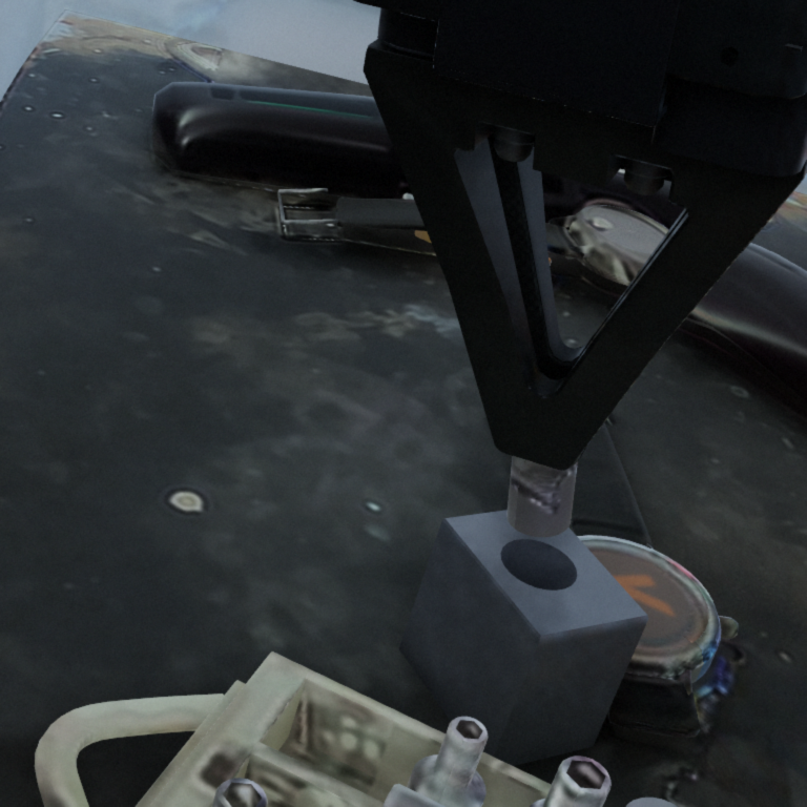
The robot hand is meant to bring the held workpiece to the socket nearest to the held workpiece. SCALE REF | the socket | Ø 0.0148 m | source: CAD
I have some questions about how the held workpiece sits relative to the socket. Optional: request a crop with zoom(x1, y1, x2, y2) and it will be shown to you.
zoom(450, 440, 650, 640)
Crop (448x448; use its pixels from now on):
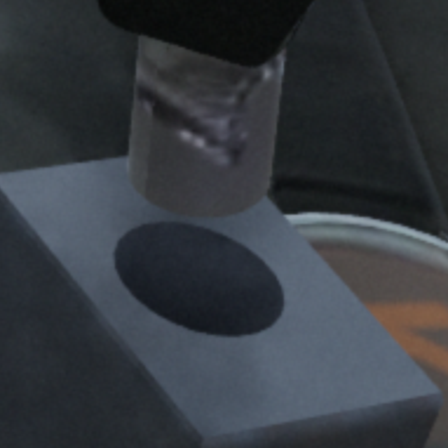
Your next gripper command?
Tilt the held workpiece's rear end 12° right, pivoting on its leading end. Move the held workpiece 2.9 mm right and 5.4 mm towards the camera. Then slide it straight in.
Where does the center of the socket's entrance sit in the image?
[199, 278]
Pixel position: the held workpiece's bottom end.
[197, 181]
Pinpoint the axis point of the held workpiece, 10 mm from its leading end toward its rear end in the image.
[208, 78]
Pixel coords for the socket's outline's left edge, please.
[115, 245]
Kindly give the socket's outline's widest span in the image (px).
179 px
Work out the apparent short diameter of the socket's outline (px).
101 px
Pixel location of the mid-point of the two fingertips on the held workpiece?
[214, 1]
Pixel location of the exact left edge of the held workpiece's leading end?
[128, 168]
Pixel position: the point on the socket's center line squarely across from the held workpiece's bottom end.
[218, 227]
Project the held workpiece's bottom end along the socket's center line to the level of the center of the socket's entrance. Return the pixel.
[179, 231]
